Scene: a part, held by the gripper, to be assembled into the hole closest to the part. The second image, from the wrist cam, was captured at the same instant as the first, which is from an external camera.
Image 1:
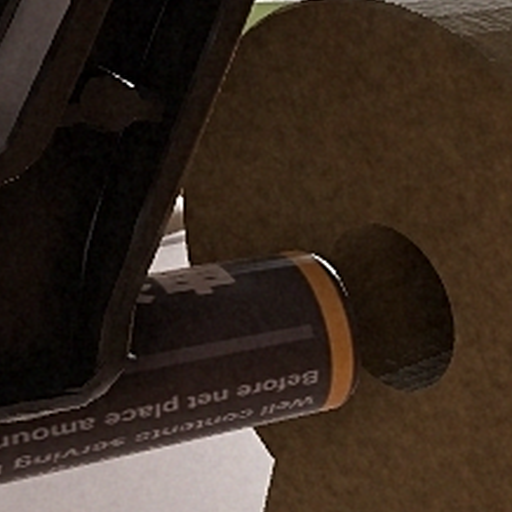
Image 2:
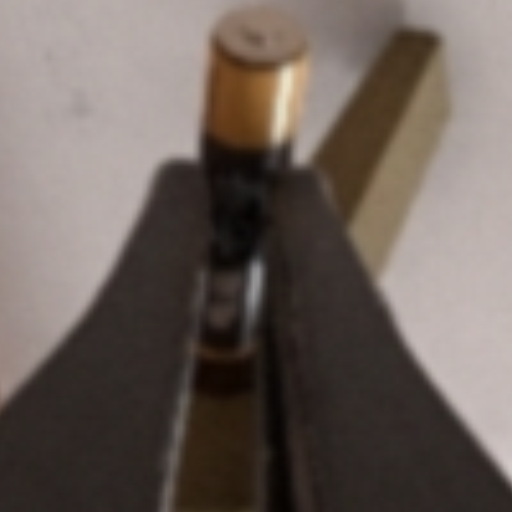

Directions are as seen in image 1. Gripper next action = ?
Swing the part's tail end 7 degrees down in the image and 13 degrees towards the camera, pivoting on its leading end. Then push it straight in.
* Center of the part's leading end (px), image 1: (327, 327)
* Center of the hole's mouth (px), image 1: (389, 308)
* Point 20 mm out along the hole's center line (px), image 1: (101, 403)
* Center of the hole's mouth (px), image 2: (230, 357)
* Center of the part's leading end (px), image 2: (222, 329)
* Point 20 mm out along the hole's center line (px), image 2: (201, 234)
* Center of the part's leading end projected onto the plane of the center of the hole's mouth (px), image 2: (229, 358)
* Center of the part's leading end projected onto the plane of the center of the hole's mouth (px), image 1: (390, 306)
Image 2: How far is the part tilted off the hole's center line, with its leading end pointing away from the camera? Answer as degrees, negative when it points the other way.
5
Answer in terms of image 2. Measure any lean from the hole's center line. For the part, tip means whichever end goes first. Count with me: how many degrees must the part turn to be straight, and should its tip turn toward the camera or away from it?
5 degrees, toward the camera.
